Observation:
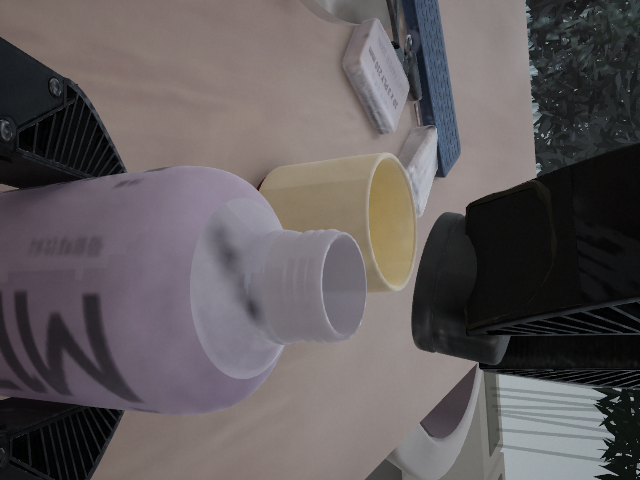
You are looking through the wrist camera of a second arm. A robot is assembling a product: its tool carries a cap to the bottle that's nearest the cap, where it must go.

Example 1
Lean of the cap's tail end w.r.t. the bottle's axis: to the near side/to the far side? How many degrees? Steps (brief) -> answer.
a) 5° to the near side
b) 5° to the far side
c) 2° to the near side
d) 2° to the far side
If it were straight, the cap would be seen about 72° from end-on
It's seen about 77° from end-on
Its tail end leans 77 - 72 = 5° to the far side, so its leading end points to the near side
Final answer: b
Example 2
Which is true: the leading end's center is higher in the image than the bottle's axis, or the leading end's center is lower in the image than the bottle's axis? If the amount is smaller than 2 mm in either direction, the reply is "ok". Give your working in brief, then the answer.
Leading end at (433, 280), bottle at (345, 285)
Gap along the axis ≈ 17.4 mm
Pushed straight on, it lands at (360, 281)
Its miss has a component of 4.1 px toward the top of the picture
Scale that way ≈ 4.41 px/mm
Offset = 4.1 / 4.41 = 0.9 mm
Final answer: ok
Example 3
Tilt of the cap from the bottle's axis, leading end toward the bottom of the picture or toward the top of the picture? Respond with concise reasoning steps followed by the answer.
Leading end at (433, 280)
10 mm back along its center line: (478, 289)
If it were straight, that would be at (478, 279)
The difference has a component of 10.3 px toward the bottom of the picture
At about 4.72 px/mm, that's 10.3 / 4.72 = 2.2 mm
Its tail end leans asin(2.2 / 10) = 13° that way, so its leading end points toward the top of the picture
Final answer: up
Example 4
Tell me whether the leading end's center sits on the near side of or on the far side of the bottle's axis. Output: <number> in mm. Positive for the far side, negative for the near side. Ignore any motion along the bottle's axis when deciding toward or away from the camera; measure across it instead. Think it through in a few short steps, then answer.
Leading end at (433, 280), bottle at (345, 285)
Gap along the axis ≈ 17.4 mm
Pushed straight on, it lands at (360, 281)
Its miss has a component of 15.6 px to the far side
Scale that way ≈ 1.87 px/mm
Offset = 15.6 / 1.87 = 8.3 mm
Final answer: 8.3
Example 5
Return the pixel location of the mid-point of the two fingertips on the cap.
(464, 290)
